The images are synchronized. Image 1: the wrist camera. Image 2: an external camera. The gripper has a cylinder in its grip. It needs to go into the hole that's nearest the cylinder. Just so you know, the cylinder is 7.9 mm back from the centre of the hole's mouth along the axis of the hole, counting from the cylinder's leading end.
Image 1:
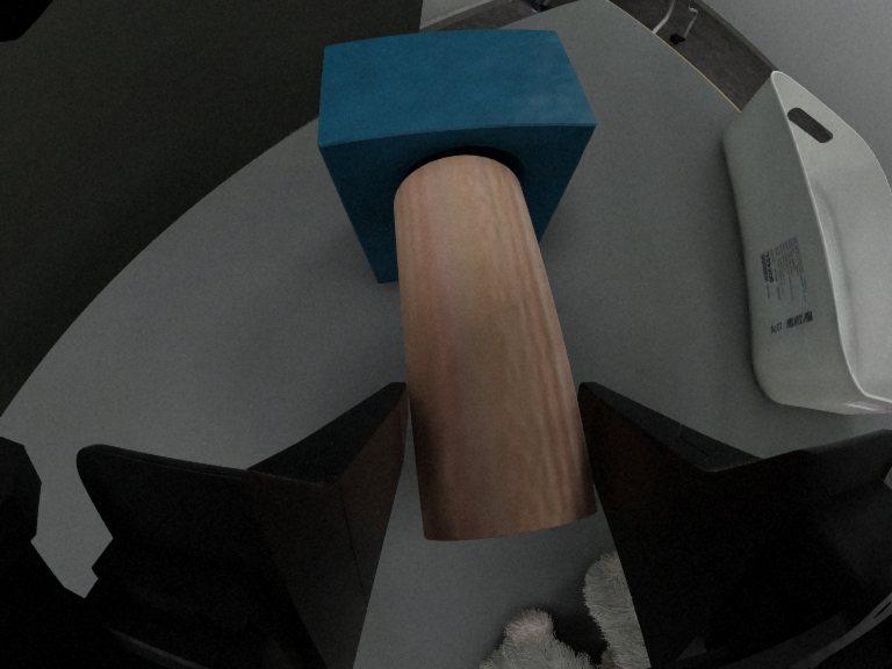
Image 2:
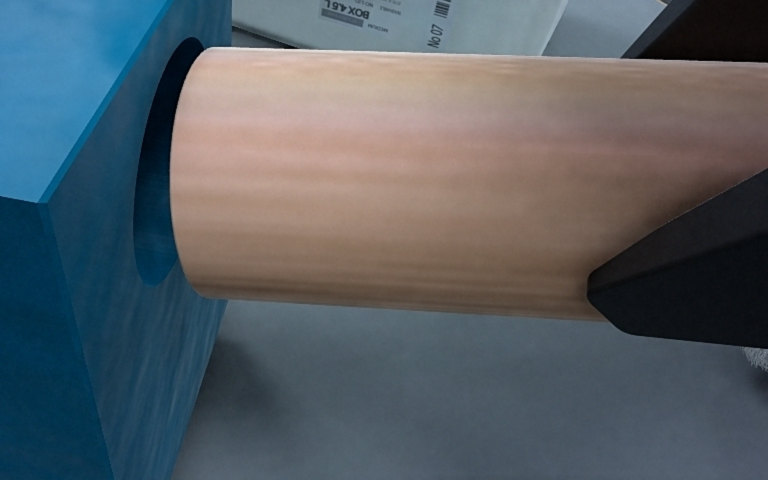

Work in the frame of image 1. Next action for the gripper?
Tilt the cylinder's rear end 11° away from the camera, pivoting on its leading end. Move the cylinder 2.7 mm right and 2.4 mm away from the camera. Then push it straight in.
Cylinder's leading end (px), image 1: (458, 202)
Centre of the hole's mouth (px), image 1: (463, 185)
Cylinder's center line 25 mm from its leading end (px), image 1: (469, 262)
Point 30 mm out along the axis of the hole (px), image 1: (475, 262)
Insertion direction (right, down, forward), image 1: [-0.12, -0.97, 0.22]
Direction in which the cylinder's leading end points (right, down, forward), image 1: [-0.12, -0.91, 0.40]
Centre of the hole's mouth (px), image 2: (177, 164)
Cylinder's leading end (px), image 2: (216, 174)
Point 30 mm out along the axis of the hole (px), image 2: (340, 195)
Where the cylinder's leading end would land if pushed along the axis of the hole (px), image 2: (171, 166)
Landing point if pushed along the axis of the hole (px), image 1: (455, 182)
